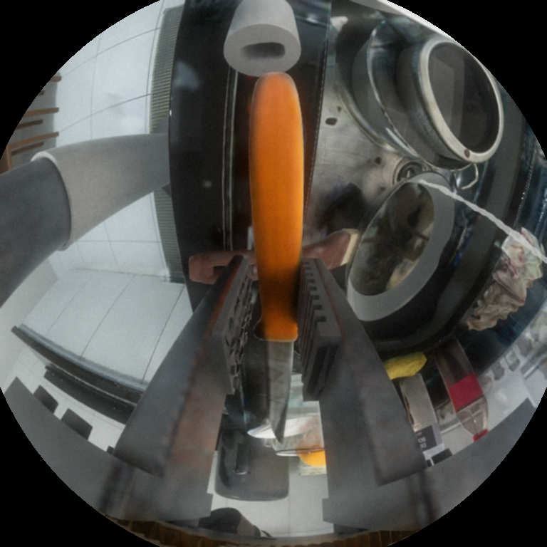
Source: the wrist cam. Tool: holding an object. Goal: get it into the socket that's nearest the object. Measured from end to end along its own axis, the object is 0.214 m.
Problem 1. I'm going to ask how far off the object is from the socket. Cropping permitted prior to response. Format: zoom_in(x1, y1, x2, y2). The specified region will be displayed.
zoom_in(150, 0, 360, 210)
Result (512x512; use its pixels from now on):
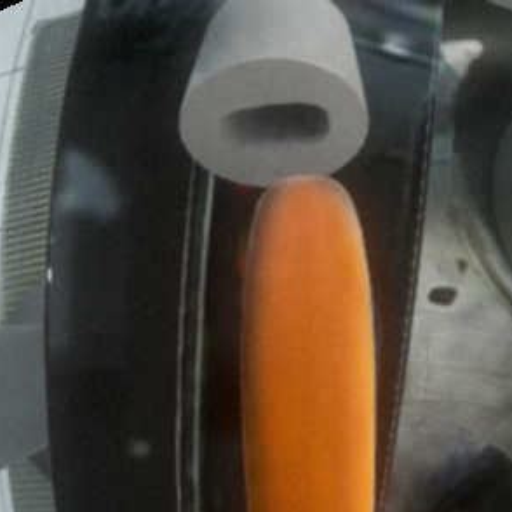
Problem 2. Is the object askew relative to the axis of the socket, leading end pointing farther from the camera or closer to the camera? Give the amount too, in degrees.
16 degrees closer
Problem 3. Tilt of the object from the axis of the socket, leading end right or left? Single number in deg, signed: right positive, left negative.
-1
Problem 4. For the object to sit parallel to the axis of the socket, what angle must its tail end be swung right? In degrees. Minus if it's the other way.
-1
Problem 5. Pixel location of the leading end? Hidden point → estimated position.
x=304, y=184
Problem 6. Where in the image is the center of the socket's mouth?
x=273, y=127
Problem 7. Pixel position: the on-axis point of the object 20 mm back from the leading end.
x=308, y=298
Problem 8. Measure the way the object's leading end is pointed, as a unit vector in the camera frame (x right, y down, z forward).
[-0.02, -0.94, -0.34]
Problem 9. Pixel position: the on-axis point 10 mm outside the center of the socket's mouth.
x=272, y=157
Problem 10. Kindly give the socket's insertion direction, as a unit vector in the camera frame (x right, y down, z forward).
[-0.01, -1.00, -0.07]
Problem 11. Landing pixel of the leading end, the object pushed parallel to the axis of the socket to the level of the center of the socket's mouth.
x=303, y=128
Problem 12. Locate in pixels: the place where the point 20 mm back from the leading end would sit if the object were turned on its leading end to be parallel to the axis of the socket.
x=306, y=276
